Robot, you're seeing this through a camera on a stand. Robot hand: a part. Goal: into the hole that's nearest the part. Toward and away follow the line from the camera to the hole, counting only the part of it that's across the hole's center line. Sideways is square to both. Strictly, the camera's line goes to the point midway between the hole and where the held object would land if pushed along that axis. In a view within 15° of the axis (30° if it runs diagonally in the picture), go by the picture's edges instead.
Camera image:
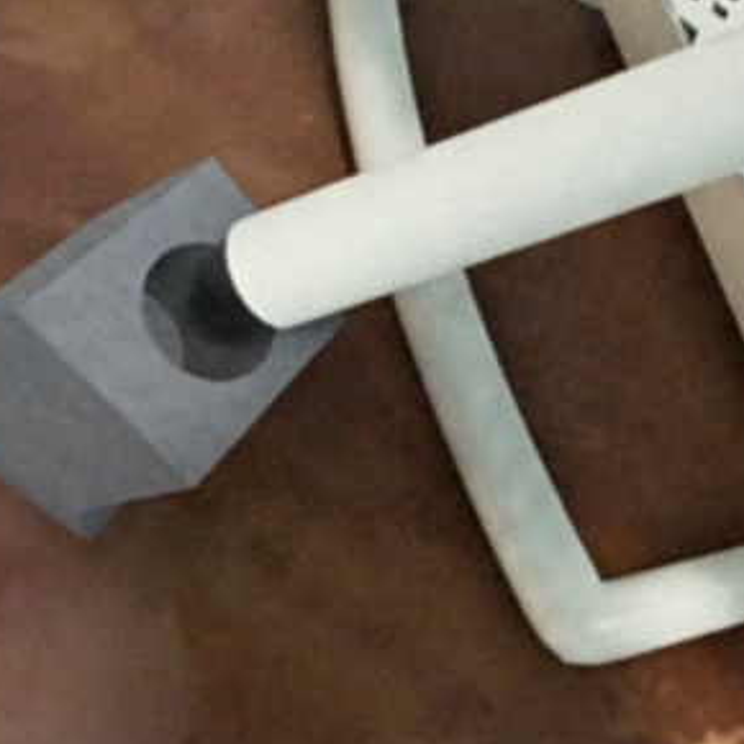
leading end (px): (267, 274)
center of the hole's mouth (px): (212, 312)
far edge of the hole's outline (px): (267, 290)
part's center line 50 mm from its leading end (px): (597, 153)
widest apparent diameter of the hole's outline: 149 px
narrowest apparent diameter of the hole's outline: 124 px
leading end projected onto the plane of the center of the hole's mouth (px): (244, 283)
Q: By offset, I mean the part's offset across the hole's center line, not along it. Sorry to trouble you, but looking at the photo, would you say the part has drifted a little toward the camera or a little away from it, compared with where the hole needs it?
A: away
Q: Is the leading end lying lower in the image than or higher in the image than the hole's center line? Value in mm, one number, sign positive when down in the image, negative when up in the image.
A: -2.1
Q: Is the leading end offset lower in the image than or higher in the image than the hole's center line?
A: higher
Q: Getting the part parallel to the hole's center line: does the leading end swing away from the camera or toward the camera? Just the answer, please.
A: away
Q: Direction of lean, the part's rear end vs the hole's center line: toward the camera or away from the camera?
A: away
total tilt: 19°
